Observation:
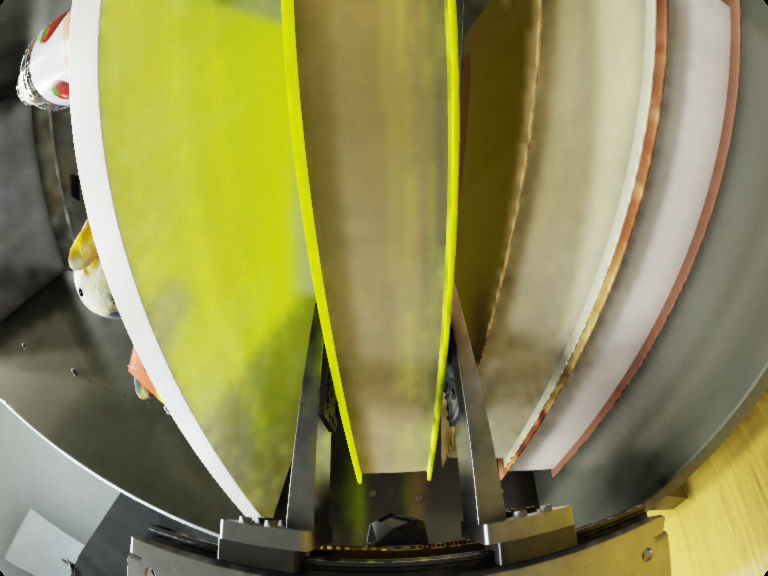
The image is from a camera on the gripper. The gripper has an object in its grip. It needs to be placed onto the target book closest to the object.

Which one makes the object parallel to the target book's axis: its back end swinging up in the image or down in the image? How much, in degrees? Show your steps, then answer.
Leading end at (420, 212)
30 mm back along its center line: (364, 214)
If it were straight, that would be at (364, 208)
The difference has a component of 6.5 px down in the image
At about 1.87 px/mm, that's 6.5 / 1.87 = 3.5 mm
Its back end leans asin(3.5 / 30) = 7° that way, so its leading end points up in the image
=> 7° up
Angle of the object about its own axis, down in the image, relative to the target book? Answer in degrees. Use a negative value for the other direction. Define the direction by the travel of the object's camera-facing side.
-1
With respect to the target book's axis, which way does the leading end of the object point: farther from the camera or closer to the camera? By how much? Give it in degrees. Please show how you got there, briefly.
If it were straight, the object would be seen about 89° from end-on
It's seen about 84° from end-on
Its back end leans 89 - 84 = 5° closer to the camera, so its leading end points farther from the camera
=> 5° farther
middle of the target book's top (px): (465, 218)
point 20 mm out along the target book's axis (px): (430, 214)
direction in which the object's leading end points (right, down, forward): [1.00, -0.05, -0.01]
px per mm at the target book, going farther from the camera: 0.3
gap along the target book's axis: 26.1 mm
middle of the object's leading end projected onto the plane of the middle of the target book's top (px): (469, 217)
